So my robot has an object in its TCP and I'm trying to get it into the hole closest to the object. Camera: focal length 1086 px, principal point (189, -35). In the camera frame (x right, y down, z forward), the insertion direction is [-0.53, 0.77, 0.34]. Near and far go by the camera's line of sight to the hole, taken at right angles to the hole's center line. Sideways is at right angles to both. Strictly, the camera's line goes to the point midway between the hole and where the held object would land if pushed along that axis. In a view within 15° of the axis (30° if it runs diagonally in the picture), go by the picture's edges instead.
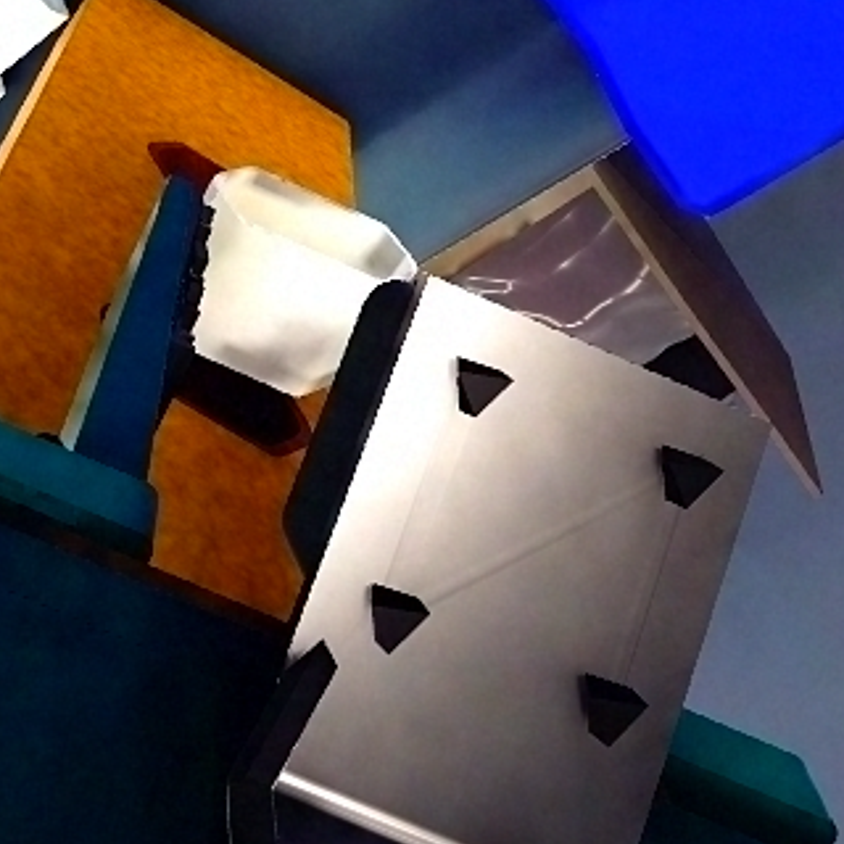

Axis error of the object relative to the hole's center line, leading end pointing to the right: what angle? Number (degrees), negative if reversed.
4
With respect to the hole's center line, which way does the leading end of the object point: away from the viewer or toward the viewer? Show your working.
If it were straight, the object would be seen about 57° from end-on
It's seen about 43° from end-on
Its back end leans 57 - 43 = 14° toward the viewer, so its leading end points away from the viewer
Answer: away
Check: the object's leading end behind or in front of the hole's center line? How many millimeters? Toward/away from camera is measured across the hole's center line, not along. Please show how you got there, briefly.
Leading end at (238, 340), hole at (208, 374)
Gap along the axis ≈ 9.7 mm
Pushed straight in, it lands at (208, 376)
Its miss has a component of 0.9 px toward the viewer
Scale that way ≈ 3.42 px/mm
Offset = 0.9 / 3.42 = 0.3 mm
Answer: 0.3 mm in front
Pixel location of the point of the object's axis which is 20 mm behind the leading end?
(286, 268)
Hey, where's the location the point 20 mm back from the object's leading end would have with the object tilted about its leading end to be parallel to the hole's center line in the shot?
(304, 261)
